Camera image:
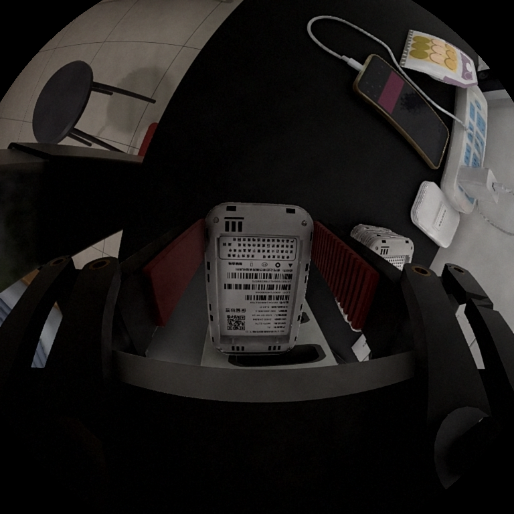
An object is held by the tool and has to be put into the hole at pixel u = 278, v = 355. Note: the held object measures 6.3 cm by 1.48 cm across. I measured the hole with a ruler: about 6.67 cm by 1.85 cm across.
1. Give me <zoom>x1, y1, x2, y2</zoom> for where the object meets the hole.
<zoom>120, 180, 360, 420</zoom>
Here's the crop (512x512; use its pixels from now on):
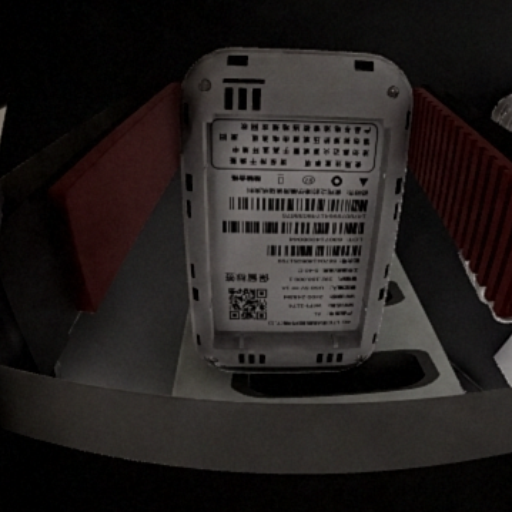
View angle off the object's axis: 45°

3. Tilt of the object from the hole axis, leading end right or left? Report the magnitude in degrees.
0°
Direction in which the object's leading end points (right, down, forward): [-0.04, 0.95, 0.32]
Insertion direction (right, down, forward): [-0.04, 0.94, 0.35]
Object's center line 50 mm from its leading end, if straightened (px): [288, 251]
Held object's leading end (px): [284, 365]

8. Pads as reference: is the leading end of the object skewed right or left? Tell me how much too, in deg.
Left, 1°

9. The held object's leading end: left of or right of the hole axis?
Left
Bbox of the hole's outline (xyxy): [247, 353, 425, 394]
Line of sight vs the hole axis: 43°
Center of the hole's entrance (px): [337, 374]
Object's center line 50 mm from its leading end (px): [290, 248]
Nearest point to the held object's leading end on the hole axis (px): [338, 366]

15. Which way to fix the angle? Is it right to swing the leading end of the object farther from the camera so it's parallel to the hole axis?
Yes

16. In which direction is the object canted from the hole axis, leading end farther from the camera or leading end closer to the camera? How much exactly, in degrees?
Closer, 2°
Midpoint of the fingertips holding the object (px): [296, 116]
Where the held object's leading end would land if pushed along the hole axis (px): [284, 373]

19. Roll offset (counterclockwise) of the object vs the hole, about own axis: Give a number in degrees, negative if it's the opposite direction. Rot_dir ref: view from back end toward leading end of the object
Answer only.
0
